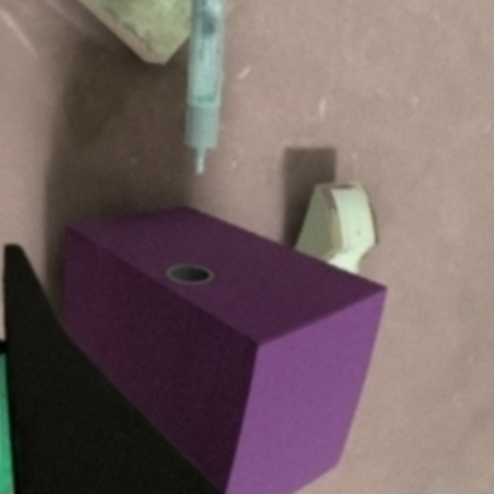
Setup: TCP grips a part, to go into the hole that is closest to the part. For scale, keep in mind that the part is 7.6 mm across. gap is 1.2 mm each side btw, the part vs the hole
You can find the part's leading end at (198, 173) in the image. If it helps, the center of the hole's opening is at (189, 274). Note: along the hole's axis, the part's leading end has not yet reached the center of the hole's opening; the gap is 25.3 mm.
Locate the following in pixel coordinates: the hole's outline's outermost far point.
(190, 266)
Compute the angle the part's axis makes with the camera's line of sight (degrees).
71
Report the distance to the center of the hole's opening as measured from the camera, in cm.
14.1 cm
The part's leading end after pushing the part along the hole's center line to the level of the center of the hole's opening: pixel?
(190, 273)
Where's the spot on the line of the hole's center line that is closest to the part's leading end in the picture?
(197, 173)
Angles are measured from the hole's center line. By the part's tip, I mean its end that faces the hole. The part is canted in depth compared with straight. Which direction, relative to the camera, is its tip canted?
Away from the camera
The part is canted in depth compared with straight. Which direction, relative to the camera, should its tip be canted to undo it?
Toward the camera
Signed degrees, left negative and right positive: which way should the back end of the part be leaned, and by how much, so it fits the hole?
-2°
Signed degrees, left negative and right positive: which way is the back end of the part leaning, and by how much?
+2°
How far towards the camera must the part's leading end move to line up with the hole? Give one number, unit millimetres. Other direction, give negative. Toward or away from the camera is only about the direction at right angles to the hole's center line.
0
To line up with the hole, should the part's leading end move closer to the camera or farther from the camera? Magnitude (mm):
0 mm
